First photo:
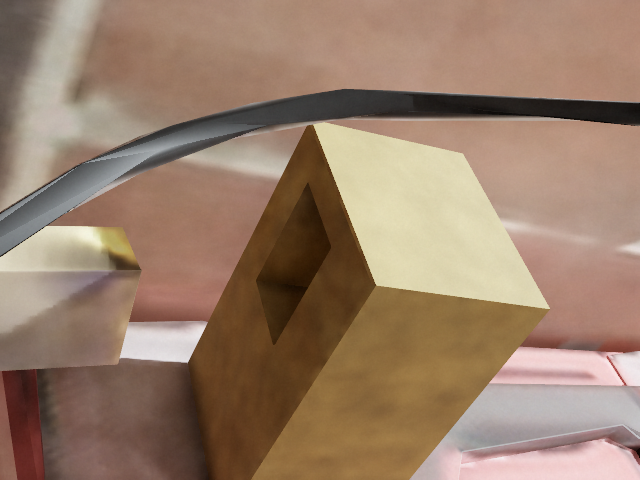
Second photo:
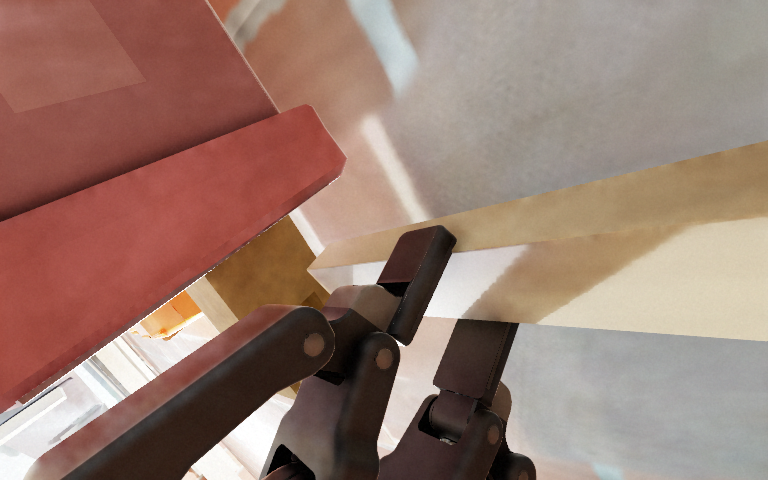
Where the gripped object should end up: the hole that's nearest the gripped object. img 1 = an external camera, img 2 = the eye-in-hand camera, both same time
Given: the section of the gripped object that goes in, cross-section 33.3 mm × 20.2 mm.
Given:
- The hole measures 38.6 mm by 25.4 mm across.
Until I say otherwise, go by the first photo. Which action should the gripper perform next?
Tilt the gripped object's tail end 7.1° toward the top of the picture and 2.8° further from the camera, pivoting on its leading end. Roll it 9.5° clockwise, as seen from its tail end. Shift the gripped object 14.4 mm toward the top of the picture and 27.9 mm nearer to the camera. Then guide it straight in.

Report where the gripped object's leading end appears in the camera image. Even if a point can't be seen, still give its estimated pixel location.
[121, 296]

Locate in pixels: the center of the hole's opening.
[290, 265]

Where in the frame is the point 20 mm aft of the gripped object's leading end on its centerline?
[48, 297]

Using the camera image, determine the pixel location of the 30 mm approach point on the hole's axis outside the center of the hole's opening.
[185, 250]

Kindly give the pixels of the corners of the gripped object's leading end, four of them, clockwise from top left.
[123, 227], [142, 270], [118, 365], [102, 320]

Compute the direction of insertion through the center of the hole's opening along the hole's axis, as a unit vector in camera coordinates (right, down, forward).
[0.88, 0.14, 0.45]

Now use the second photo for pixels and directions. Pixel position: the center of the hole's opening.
[316, 327]

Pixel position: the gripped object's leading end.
[337, 277]

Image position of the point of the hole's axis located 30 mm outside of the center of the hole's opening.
[345, 329]

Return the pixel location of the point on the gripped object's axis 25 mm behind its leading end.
[360, 275]

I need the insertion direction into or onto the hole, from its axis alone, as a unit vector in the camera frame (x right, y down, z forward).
[-0.68, 0.13, 0.72]

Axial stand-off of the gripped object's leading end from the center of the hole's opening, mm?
37.4 mm

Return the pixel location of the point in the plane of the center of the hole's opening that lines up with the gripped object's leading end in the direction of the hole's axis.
[302, 280]

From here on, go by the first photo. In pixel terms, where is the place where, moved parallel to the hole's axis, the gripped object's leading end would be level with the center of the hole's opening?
[244, 310]
